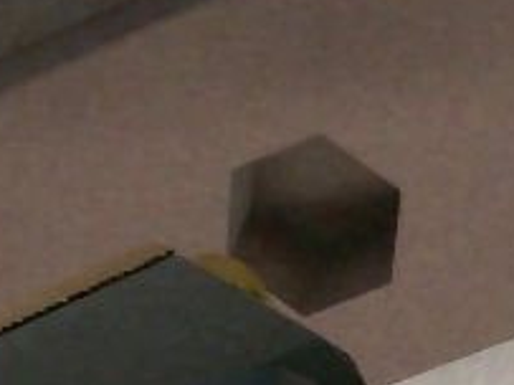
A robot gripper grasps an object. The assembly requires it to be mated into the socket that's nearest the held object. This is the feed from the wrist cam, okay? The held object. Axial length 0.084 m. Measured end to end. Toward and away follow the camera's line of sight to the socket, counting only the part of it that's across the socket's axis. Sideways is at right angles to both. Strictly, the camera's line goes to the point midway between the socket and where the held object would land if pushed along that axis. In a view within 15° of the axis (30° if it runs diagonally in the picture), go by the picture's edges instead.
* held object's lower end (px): [210, 301]
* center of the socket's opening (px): [312, 227]
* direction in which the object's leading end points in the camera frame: [0.01, -0.43, 0.90]
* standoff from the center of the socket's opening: 46.5 mm
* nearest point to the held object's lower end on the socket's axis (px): [268, 347]
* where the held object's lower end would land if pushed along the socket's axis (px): [263, 187]
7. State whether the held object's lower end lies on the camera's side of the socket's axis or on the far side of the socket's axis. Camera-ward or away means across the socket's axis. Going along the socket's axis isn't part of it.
camera's side
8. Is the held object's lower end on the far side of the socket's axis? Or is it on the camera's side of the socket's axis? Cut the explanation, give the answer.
camera's side
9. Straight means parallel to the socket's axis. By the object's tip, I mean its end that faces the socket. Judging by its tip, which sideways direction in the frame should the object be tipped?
Right
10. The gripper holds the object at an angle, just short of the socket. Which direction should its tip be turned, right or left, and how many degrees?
Right, 8 degrees
